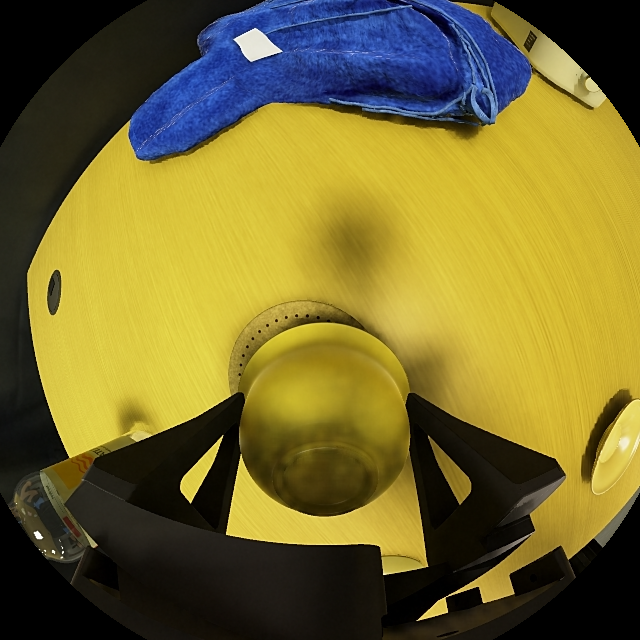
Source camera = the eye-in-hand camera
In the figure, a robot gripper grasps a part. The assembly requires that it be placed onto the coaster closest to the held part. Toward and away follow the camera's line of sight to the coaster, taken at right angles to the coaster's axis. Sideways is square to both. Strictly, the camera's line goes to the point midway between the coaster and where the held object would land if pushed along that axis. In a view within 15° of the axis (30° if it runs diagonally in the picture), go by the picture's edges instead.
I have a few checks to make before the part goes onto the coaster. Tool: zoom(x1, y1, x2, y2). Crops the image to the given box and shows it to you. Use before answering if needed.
zoom(160, 160, 530, 530)
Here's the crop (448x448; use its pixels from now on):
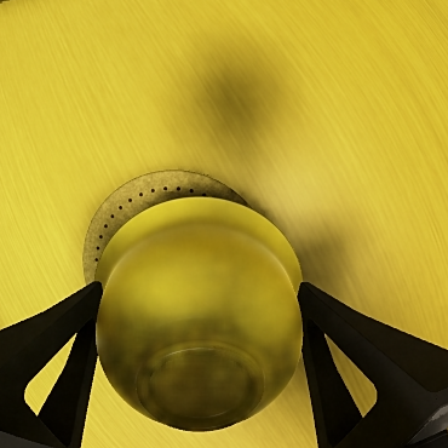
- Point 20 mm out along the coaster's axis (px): (160, 283)
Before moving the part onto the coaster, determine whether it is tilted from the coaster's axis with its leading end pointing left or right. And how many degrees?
10 degrees left
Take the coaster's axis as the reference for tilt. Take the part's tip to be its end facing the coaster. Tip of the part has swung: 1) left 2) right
1
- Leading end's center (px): (198, 302)
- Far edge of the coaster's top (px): (126, 342)
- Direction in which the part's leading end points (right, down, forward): [0.02, -0.10, 0.99]
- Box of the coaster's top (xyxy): [82, 169, 274, 359]
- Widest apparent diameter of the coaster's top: 196 px
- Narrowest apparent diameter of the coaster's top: 185 px
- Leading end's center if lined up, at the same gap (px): (164, 279)
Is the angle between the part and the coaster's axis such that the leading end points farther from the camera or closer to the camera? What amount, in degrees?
1 degree closer
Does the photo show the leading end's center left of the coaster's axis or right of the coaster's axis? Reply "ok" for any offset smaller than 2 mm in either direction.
Right
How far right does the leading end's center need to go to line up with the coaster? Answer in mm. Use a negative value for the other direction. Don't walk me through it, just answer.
-17.7
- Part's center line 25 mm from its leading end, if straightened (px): (188, 325)
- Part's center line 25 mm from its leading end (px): (198, 333)
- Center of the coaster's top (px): (171, 271)
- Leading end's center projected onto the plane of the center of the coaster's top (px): (202, 292)
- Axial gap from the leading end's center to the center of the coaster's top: 13.8 mm
